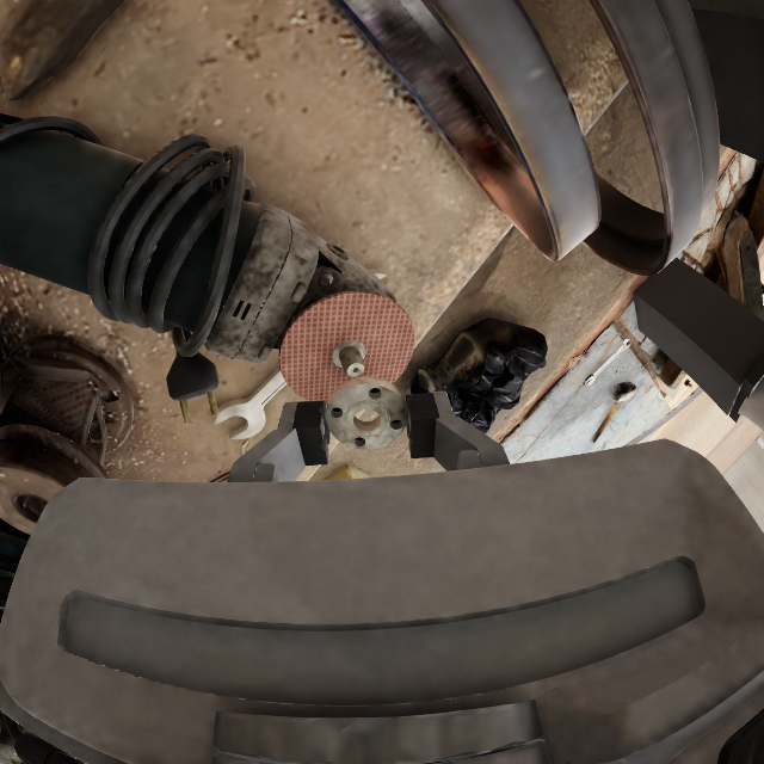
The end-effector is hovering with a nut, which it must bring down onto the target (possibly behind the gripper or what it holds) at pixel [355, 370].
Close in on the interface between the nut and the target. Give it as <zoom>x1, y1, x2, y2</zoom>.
<zoom>310, 340, 430, 460</zoom>
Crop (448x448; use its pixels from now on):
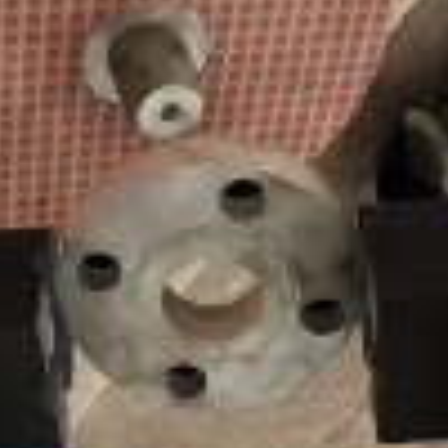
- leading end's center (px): [211, 265]
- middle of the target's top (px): [170, 111]
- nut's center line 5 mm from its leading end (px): [212, 295]
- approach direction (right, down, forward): [-0.31, -0.64, 0.70]
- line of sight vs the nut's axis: 35°
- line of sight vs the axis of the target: 42°
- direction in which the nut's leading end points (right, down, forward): [-0.04, -0.51, 0.86]
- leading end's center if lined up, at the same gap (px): [237, 274]
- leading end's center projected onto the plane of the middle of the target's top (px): [146, 102]

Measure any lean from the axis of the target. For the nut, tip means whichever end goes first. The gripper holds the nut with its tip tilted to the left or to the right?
The tip is tilted to the right.

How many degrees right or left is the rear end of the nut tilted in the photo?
12° left.

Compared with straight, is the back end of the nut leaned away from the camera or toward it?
Toward the camera

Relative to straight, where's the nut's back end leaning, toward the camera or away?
It's leaning toward the camera.

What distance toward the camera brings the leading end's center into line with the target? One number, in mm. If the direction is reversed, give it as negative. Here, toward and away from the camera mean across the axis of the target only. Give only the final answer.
-2.7

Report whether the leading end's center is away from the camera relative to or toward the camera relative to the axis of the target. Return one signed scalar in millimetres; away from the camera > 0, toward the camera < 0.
-2.7
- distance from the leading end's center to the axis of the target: 3.4 mm
